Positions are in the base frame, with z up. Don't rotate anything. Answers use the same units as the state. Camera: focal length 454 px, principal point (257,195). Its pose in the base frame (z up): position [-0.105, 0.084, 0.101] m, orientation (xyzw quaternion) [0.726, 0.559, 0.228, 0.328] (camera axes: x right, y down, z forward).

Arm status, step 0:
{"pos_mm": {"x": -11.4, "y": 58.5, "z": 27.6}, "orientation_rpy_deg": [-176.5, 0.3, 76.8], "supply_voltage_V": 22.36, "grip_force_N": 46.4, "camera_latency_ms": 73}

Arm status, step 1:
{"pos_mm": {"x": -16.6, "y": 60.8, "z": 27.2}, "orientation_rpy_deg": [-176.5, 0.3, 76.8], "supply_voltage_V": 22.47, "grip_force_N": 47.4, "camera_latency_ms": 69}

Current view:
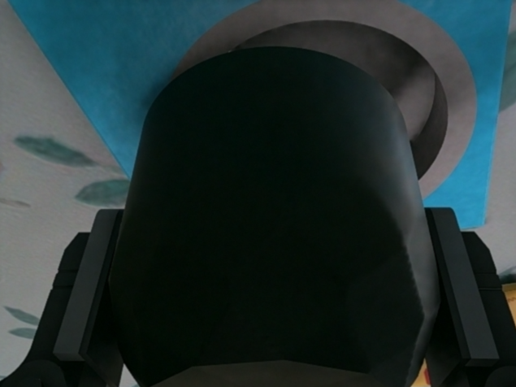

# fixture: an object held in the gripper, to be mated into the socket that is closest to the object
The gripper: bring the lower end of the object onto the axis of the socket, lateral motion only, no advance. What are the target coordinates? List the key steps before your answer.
Now at {"x": -16.6, "y": 60.8, "z": 27.2}
Move by {"x": 2.7, "y": 12.2, "z": 0.0}
x: -16.6 + 2.7 = -13.9
y: 60.8 + 12.2 = 73.0
z: 27.2 + 0.0 = 27.2
=> {"x": -13.9, "y": 73.0, "z": 27.2}
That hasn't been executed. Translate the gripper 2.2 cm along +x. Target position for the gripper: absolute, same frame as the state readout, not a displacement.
{"x": 5.4, "y": 60.8, "z": 27.2}
